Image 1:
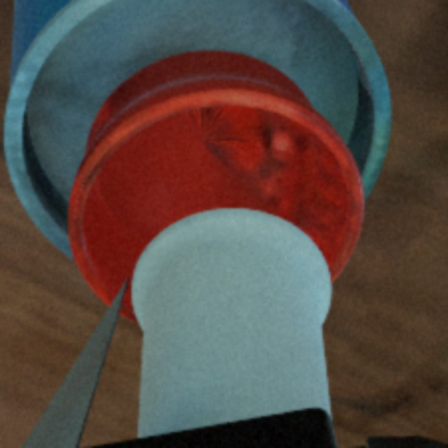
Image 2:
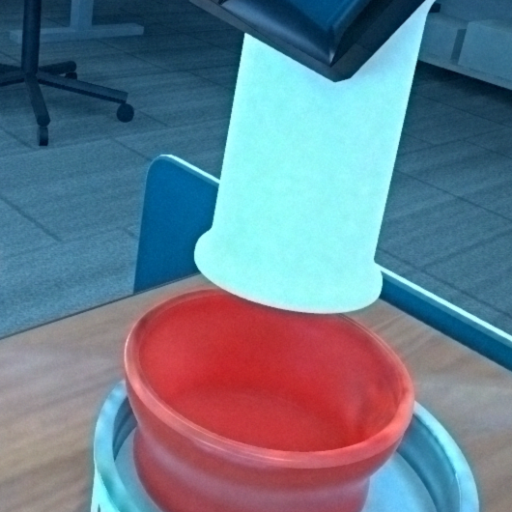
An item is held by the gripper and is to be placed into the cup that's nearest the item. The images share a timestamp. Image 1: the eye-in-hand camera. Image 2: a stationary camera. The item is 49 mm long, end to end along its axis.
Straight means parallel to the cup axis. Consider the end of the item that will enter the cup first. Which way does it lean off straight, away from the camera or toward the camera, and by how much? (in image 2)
Toward the camera, 6°

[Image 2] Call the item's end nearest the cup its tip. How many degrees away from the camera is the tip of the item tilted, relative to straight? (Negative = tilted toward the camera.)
-6°
